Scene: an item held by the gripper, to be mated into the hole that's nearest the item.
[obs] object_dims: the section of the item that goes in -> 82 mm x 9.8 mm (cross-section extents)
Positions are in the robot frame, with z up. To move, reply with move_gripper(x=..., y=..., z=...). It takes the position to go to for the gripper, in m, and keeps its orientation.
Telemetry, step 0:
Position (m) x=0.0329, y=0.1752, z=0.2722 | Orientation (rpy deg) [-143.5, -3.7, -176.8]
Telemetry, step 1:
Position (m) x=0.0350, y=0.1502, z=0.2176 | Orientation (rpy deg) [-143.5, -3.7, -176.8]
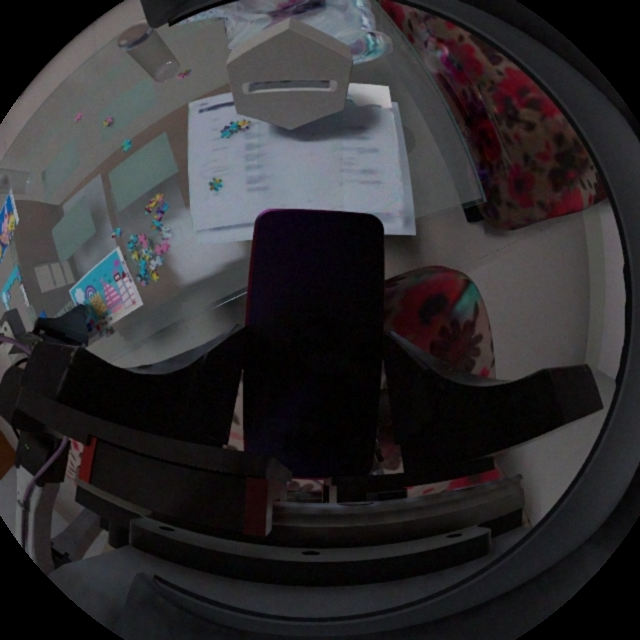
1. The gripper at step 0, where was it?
x=0.0329, y=0.1752, z=0.2722
